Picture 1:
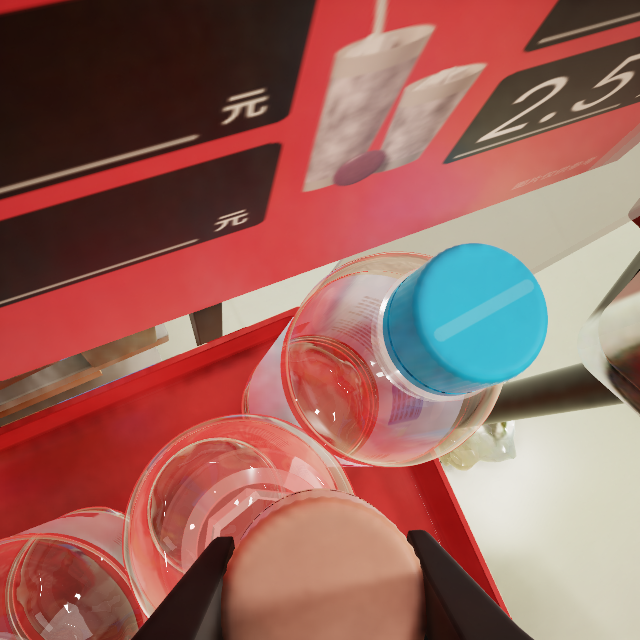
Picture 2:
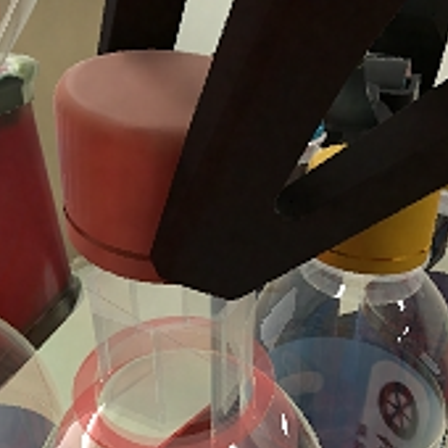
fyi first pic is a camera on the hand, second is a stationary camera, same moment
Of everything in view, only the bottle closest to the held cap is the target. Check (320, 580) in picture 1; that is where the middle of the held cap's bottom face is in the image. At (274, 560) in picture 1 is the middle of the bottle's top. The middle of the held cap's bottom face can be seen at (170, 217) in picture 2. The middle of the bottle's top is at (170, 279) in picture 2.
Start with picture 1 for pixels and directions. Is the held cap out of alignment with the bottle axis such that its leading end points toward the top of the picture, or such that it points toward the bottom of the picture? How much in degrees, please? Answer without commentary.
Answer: Up, 1°
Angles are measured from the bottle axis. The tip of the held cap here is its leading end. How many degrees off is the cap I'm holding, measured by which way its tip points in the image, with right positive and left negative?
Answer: 10°
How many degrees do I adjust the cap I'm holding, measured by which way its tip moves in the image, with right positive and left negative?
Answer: -10°
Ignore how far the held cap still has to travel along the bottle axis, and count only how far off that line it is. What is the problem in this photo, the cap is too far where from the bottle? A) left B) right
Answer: B
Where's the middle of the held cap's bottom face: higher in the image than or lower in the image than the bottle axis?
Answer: Lower
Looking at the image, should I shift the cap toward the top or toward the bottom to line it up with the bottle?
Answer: Shift it toward the top of the image.
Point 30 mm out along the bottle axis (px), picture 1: (305, 589)
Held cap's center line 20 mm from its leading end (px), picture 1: (324, 606)
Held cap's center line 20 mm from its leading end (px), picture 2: (174, 87)
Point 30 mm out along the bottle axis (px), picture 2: (158, 60)
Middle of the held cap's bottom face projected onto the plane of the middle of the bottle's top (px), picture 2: (172, 253)
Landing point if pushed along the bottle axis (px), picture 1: (313, 574)
